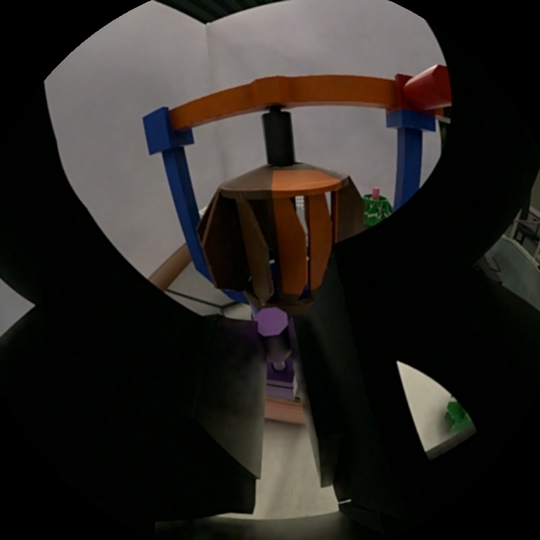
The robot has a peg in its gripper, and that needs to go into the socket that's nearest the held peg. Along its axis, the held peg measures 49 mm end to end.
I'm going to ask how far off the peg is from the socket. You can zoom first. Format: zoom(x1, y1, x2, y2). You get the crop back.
zoom(220, 310, 320, 410)
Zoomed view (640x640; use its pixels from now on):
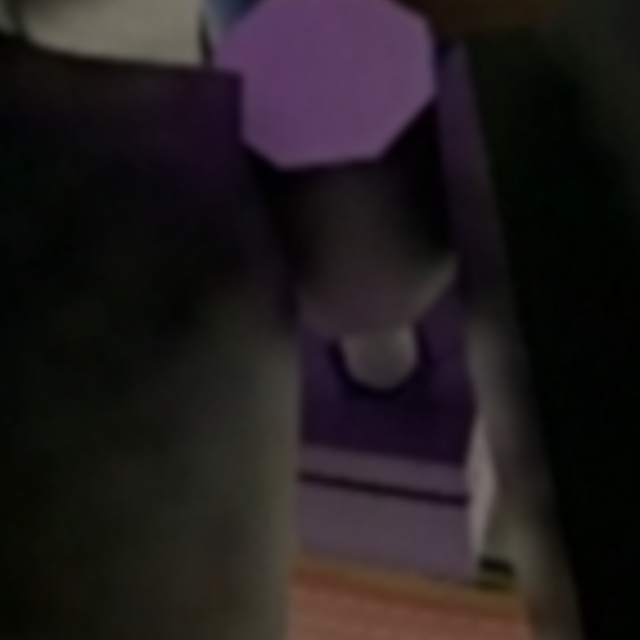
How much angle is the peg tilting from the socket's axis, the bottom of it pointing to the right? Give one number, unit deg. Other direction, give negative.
1
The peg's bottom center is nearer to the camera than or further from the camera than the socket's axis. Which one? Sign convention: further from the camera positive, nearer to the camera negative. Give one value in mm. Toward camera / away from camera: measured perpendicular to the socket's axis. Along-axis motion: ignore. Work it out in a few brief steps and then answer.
Bottom at (385, 373), socket at (381, 360)
Gap along the axis ≈ 1.7 mm
Pushed straight in, it lands at (386, 381)
Its miss has a component of 21.6 px nearer to the camera
Scale that way ≈ 9.13 px/mm
Offset = 21.6 / 9.13 = 2.4 mm
=> -2.4
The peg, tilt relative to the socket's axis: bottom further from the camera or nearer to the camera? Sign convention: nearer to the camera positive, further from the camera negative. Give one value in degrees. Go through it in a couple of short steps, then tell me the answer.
Bottom at (385, 373)
30 mm back along its center line: (352, 218)
If it were straight, that would be at (354, 193)
The difference has a component of 24.4 px nearer to the camera
At about 10.87 px/mm, that's 24.4 / 10.87 = 2.2 mm
Its upper end leans asin(2.2 / 30) = 4° that way, so its bottom points further from the camera
=> -4
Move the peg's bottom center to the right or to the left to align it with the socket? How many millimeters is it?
left, 0.1 mm
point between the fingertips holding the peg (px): (329, 65)
